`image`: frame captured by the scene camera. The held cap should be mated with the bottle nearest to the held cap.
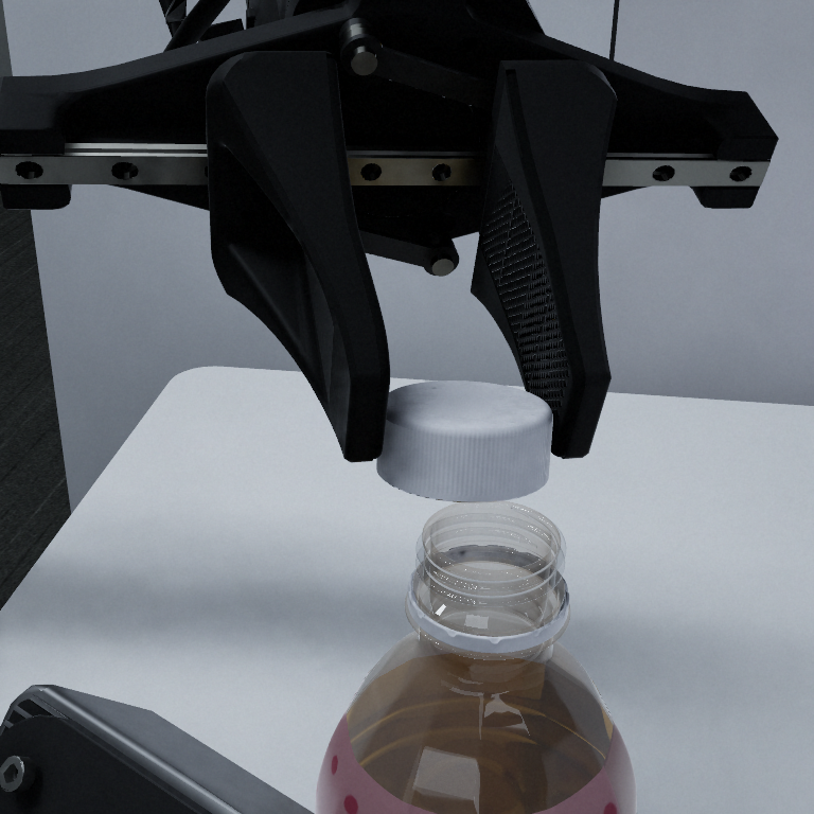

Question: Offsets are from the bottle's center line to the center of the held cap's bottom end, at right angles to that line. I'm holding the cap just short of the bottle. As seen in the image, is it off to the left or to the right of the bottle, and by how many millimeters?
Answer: To the left, 5.9 mm
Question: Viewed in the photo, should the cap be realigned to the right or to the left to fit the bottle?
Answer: Right
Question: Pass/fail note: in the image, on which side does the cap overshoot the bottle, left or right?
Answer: Left
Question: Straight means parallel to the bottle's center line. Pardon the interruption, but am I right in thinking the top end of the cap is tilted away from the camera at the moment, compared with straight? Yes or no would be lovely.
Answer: Yes
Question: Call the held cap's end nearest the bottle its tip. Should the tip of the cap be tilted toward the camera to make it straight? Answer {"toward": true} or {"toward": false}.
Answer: {"toward": false}
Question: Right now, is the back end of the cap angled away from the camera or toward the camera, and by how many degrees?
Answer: Away from the camera, 10 degrees
